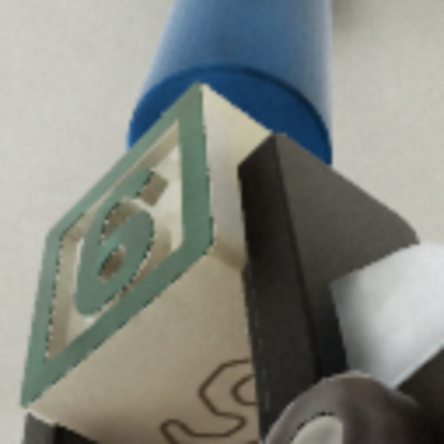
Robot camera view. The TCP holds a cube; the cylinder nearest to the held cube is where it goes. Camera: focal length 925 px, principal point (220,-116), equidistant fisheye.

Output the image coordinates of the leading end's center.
(213,222)

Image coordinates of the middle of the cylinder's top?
(227,160)

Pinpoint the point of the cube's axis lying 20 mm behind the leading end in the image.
(224,334)

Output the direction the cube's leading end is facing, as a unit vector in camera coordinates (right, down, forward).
[-0.06, -0.29, 0.95]

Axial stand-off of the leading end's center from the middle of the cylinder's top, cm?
1.4 cm

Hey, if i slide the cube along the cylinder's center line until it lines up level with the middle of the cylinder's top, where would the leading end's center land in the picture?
(223,159)

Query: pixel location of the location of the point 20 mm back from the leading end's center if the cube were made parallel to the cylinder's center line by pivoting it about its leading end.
(194,334)

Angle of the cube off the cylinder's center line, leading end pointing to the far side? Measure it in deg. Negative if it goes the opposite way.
+1

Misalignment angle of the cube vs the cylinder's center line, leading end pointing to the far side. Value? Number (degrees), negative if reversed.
+1

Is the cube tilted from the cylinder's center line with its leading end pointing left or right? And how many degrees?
9° left

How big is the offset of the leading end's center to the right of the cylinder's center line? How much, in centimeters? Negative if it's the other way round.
-0.1
